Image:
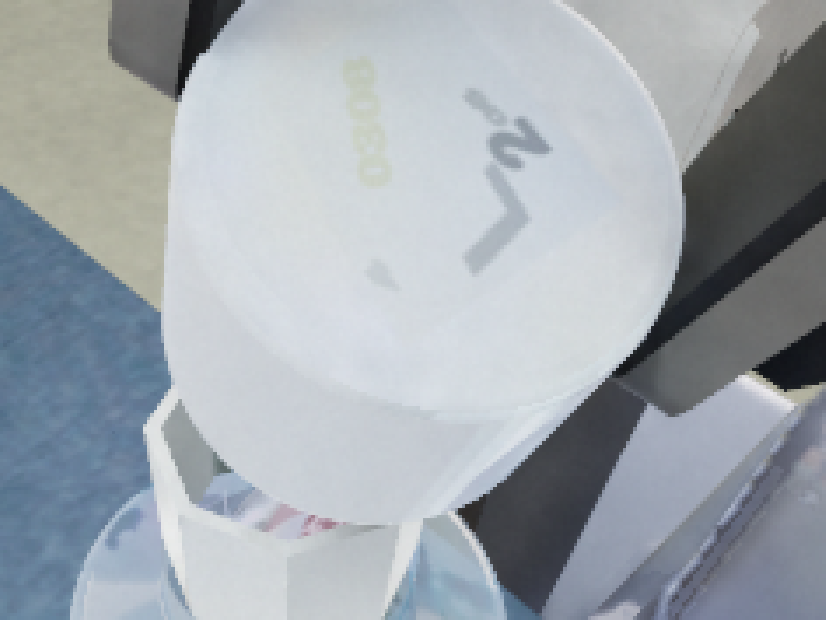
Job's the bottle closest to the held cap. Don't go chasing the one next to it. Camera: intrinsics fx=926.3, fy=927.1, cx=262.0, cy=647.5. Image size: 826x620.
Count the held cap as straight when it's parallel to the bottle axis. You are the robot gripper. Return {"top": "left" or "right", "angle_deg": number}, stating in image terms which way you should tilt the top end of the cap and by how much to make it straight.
{"top": "left", "angle_deg": 9.3}
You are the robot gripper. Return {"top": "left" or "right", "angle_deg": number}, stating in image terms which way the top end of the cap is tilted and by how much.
{"top": "right", "angle_deg": 9.3}
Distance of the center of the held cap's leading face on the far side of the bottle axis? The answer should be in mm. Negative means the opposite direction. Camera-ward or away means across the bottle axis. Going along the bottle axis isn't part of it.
1
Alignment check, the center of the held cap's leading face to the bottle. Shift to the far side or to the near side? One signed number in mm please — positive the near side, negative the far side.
1
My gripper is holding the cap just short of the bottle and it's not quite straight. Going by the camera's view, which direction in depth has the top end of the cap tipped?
Toward the camera
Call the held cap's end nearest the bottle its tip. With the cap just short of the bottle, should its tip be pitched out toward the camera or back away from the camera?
Out toward the camera
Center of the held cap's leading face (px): x=360, y=342
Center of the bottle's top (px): x=291, y=430
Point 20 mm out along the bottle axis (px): x=298, y=242
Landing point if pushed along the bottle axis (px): x=350, y=424
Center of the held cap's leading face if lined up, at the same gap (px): x=294, y=348
